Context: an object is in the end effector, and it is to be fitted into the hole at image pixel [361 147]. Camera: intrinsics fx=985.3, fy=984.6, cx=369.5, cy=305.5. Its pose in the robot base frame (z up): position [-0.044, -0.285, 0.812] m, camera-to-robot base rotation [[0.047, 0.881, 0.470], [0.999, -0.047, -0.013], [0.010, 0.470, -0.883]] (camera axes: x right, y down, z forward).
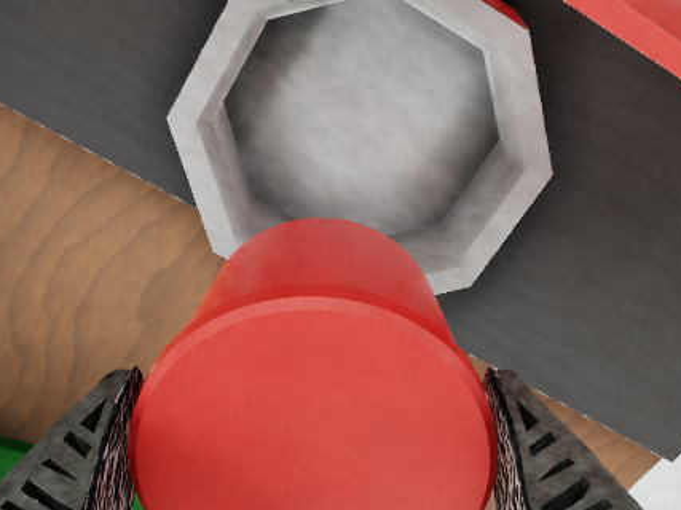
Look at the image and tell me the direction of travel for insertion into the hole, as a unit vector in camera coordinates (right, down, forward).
[-0.01, -0.47, 0.88]
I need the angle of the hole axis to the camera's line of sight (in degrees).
19
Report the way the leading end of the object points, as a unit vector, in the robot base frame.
[0.04, -0.01, -1.00]
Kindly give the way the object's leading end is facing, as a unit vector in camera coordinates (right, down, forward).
[-0.02, -0.44, 0.90]
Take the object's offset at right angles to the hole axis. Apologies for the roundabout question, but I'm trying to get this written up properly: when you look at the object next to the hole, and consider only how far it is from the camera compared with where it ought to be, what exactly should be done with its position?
Move it closer to the camera
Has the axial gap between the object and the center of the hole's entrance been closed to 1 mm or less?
No
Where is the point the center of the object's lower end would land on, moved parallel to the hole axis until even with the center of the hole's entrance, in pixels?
(326, 258)
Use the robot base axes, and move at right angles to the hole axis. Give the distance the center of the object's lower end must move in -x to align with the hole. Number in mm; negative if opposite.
18.1
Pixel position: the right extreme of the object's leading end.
(438, 329)
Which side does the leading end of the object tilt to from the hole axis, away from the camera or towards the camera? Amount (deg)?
2 degrees away
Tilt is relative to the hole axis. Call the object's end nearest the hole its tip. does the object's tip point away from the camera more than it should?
yes
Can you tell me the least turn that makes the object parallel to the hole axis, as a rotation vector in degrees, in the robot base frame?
[0, 2, 0]
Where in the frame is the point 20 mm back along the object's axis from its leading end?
(317, 400)
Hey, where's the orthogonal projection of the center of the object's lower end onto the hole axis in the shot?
(362, 201)
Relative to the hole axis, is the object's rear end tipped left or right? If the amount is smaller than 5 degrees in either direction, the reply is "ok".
ok
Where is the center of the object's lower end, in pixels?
(322, 325)
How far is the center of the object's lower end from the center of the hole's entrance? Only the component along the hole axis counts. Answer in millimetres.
21.7 mm
